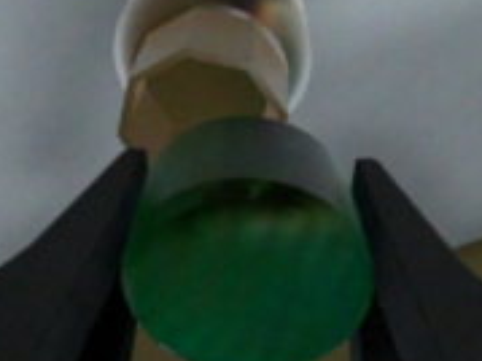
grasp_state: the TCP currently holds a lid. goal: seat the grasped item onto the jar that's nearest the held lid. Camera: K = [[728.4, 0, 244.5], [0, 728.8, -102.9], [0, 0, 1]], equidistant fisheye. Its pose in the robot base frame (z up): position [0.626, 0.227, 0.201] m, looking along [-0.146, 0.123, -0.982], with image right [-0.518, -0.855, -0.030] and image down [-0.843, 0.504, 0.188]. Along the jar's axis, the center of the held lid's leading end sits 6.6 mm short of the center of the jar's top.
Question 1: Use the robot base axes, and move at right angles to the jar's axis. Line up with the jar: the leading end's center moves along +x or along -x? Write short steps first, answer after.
Move right ≈ -8.3 mm, along [-0.60, -0.80, 0.00]
Move farther from the camera ≈ -9.9 mm, along [-0.80, 0.60, 0.00]
x: -8.3 × -0.6 + -9.9 × -0.8 = 12.9 mm
Answer: +x
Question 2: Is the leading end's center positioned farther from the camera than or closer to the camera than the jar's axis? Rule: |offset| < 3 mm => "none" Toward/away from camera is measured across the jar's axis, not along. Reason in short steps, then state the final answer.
Leading end at (247, 209), jar at (201, 128)
Gap along the axis ≈ 6.6 mm
Pushed straight on, it lands at (248, 186)
Its miss has a component of 52.9 px farther from the camera
Scale that way ≈ 5.37 px/mm
Offset = 52.9 / 5.37 = 9.9 mm
Answer: Farther
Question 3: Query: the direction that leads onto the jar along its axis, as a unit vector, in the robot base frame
[0.00, 0.00, -1.00]
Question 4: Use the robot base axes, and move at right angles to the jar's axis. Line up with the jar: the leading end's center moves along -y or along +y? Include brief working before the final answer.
Move right ≈ -8.3 mm, along [-0.60, -0.80, 0.00]
Move farther from the camera ≈ -9.9 mm, along [-0.80, 0.60, 0.00]
y: -8.3 × -0.8 + -9.9 × 0.6 = 0.7 mm
Answer: +y
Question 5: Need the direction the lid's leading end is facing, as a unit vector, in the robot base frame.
[-0.10, 0.07, -0.99]
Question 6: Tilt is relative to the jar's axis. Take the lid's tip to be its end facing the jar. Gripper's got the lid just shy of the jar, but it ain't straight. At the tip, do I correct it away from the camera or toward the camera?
Toward
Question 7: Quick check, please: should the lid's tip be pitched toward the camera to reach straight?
Yes
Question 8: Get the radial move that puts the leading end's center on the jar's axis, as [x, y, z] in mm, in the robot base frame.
[12.8, 0.7, 0.0]
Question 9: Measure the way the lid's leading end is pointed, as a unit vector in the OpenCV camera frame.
[0.02, -0.06, 1.00]
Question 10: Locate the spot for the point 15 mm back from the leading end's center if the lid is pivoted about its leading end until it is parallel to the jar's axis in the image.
(244, 272)
